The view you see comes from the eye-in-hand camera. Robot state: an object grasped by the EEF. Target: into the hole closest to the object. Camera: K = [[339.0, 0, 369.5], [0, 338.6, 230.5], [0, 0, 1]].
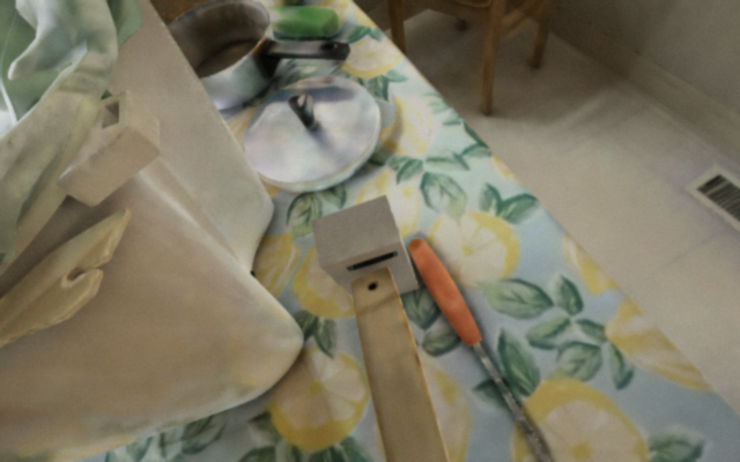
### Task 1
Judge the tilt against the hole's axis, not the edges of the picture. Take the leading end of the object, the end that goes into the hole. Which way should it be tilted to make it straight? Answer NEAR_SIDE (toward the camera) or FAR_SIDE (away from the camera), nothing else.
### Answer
NEAR_SIDE

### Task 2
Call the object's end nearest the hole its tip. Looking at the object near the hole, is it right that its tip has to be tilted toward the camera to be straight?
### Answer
Yes
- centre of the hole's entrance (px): (372, 261)
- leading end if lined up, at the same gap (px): (375, 270)
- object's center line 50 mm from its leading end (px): (387, 339)
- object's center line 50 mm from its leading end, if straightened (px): (391, 356)

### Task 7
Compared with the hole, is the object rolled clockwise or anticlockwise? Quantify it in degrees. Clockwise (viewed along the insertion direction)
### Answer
anticlockwise, 2 degrees
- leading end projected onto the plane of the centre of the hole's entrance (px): (367, 267)
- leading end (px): (369, 275)
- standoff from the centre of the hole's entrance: 6 mm
